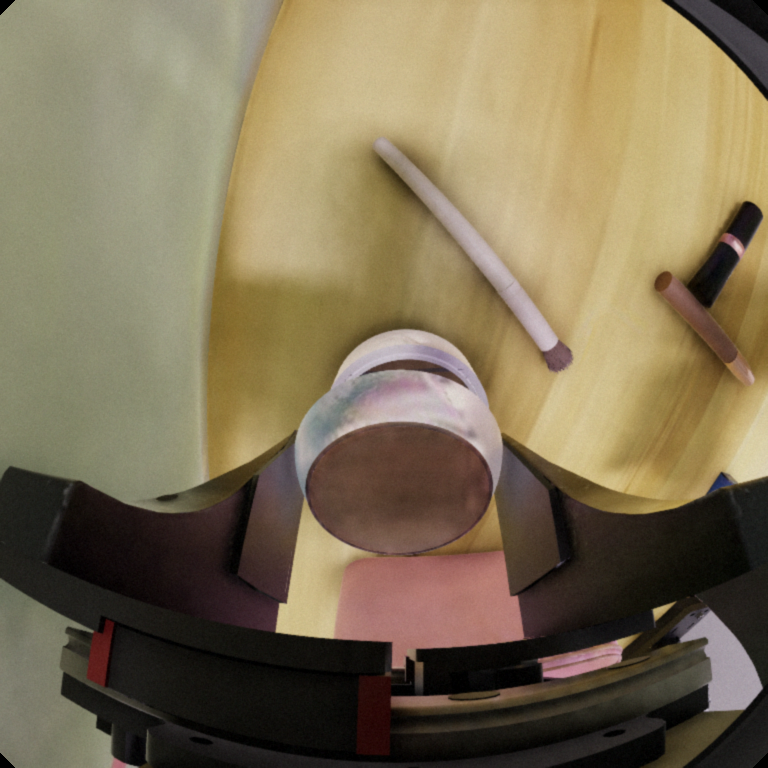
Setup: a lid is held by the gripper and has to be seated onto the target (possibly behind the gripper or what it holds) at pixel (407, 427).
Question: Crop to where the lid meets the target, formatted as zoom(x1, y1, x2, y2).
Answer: zoom(200, 230, 520, 550)
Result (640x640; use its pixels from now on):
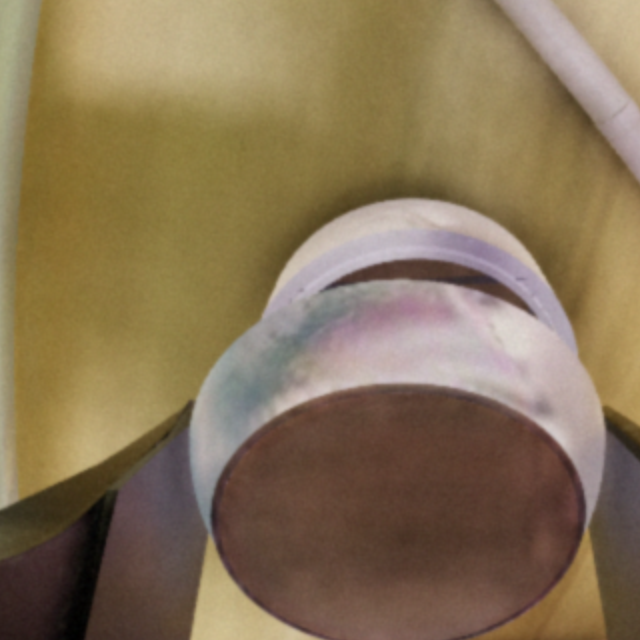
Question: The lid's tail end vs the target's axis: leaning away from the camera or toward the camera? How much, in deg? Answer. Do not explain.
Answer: Away, 3°
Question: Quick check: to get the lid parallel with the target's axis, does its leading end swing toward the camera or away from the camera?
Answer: Away
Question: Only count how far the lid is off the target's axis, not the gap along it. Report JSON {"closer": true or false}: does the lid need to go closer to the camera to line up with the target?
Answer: {"closer": false}
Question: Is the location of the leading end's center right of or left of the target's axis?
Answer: Left
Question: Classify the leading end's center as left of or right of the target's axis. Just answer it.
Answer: Left
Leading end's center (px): [397, 470]
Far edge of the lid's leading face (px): [402, 604]
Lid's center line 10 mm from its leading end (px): [398, 509]
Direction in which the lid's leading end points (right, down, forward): [0.02, -0.47, 0.88]
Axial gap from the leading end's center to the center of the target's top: 0.0341 m
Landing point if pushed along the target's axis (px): [396, 377]
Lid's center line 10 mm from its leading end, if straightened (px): [397, 506]
